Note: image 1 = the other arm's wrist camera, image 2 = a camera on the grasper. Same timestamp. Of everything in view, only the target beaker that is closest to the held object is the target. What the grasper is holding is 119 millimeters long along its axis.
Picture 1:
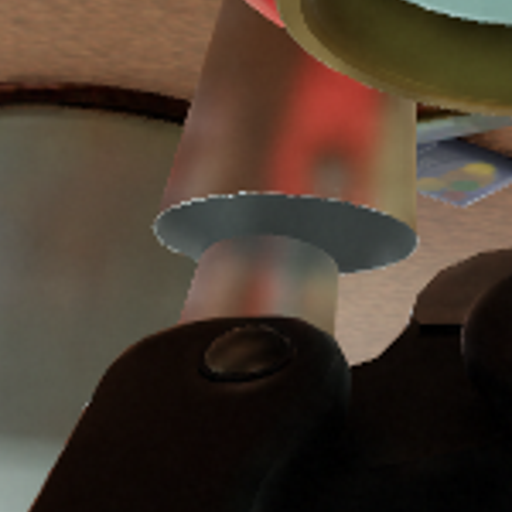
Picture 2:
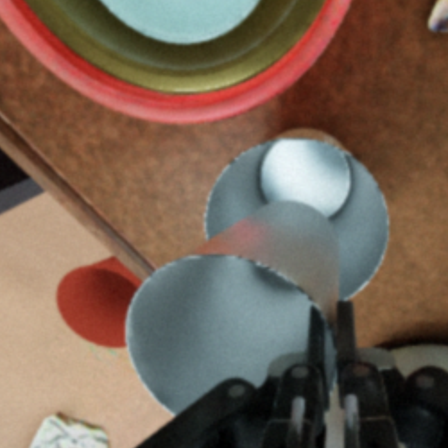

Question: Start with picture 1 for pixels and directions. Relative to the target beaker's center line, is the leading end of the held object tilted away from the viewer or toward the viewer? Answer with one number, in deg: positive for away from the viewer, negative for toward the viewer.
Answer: 7
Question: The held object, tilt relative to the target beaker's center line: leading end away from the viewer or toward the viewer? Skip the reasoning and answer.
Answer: away
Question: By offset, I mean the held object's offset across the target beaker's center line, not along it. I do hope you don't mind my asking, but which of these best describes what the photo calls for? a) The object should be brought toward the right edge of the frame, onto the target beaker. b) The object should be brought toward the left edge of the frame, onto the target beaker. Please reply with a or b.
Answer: a
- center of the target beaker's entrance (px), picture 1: (287, 237)
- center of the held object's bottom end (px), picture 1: (271, 260)
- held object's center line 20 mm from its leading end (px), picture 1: (263, 304)
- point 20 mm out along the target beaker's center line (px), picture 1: (281, 282)
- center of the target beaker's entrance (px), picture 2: (296, 233)
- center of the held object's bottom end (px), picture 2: (291, 247)
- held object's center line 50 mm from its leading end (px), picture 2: (272, 280)
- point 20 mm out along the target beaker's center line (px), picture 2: (294, 246)
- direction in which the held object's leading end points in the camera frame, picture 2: [0.15, -0.44, 0.89]
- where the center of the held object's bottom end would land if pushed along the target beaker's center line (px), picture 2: (292, 240)
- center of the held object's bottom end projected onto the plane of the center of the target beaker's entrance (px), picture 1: (275, 237)
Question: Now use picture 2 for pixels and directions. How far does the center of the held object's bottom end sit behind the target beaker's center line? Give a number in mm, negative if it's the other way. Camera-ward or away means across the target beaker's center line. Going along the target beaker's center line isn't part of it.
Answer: 5.1
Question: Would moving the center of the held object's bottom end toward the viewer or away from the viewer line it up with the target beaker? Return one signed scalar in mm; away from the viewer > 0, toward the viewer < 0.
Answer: -5.1
